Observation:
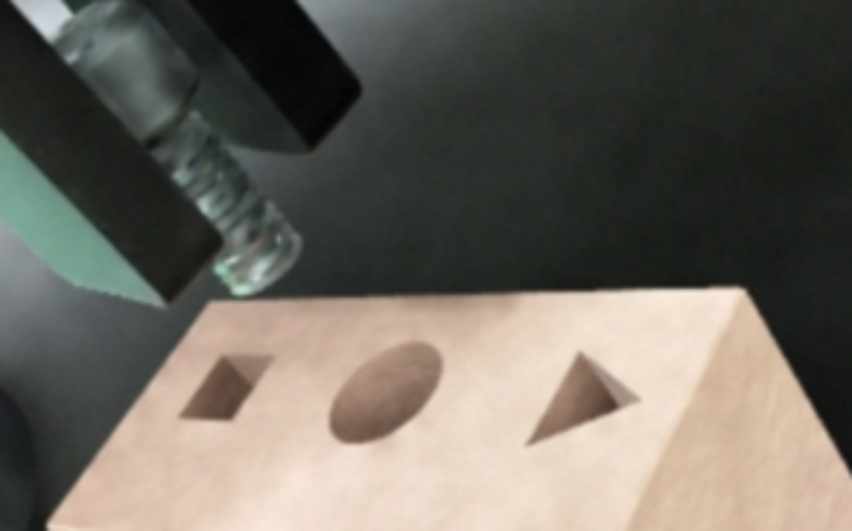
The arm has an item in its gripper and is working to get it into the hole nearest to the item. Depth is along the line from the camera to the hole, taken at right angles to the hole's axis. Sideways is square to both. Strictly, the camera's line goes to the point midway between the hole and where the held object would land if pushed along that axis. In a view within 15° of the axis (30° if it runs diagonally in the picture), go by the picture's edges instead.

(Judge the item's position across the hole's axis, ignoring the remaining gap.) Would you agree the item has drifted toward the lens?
Yes
